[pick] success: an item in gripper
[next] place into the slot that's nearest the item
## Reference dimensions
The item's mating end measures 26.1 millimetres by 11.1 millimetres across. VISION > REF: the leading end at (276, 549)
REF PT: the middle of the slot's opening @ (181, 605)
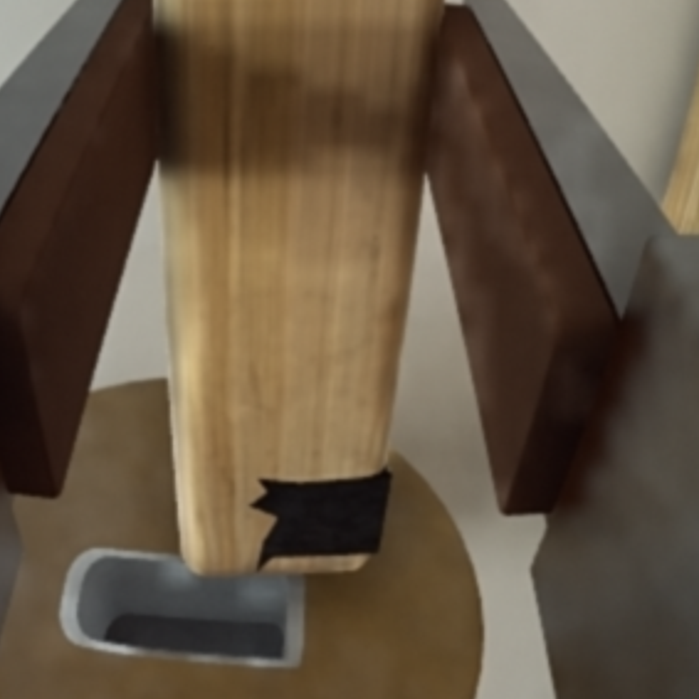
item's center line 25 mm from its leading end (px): (281, 425)
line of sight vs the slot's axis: 23 degrees
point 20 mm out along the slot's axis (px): (170, 545)
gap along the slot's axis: 7.4 mm
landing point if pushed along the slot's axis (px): (275, 570)
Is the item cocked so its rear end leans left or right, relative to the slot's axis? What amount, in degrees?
1 degree right
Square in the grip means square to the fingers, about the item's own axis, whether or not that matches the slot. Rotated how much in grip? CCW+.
+6°
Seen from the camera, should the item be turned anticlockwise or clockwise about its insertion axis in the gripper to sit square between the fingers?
Clockwise
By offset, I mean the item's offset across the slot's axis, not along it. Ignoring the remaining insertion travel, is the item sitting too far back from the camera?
Yes.
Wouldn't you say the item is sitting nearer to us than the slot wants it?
No
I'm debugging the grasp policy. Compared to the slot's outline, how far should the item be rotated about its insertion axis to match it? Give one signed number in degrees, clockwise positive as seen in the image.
7°
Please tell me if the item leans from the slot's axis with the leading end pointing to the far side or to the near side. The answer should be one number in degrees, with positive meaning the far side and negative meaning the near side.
-11
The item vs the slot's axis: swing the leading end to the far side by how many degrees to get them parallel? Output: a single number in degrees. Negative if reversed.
+11
